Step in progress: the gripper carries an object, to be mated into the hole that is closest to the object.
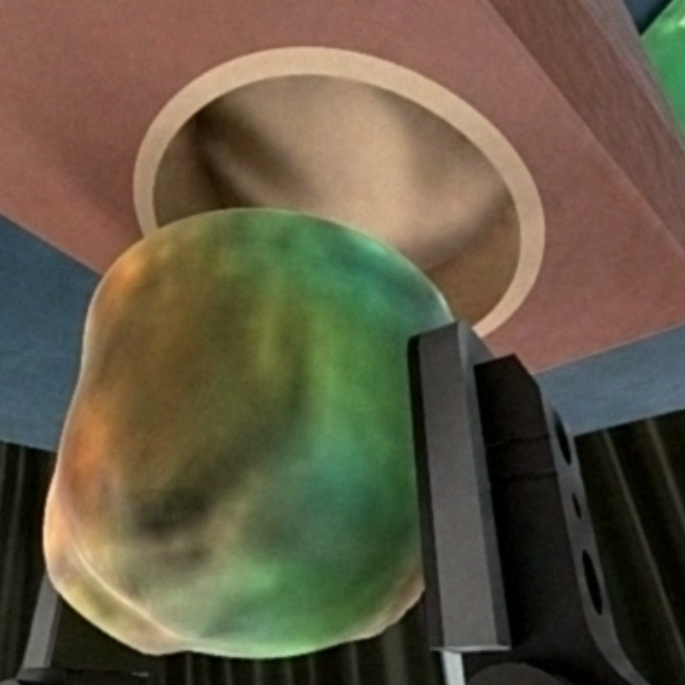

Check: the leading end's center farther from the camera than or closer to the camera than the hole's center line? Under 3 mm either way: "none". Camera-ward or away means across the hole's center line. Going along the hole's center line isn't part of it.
Farther

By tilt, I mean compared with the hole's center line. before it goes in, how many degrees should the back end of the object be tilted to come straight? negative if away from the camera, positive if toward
-4°

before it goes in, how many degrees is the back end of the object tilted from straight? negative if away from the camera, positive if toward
+4°

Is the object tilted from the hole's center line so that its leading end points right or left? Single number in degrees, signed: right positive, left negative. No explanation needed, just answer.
-8

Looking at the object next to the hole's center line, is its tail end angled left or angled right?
Right

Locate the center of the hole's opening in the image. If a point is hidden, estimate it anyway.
(328, 253)

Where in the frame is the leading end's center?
(275, 341)

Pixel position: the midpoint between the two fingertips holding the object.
(270, 427)

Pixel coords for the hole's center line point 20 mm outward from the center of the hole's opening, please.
(303, 342)

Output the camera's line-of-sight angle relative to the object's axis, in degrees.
53°

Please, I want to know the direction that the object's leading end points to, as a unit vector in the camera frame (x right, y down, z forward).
[0.06, -0.83, 0.55]

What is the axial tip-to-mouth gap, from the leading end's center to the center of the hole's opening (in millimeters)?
16.7 mm
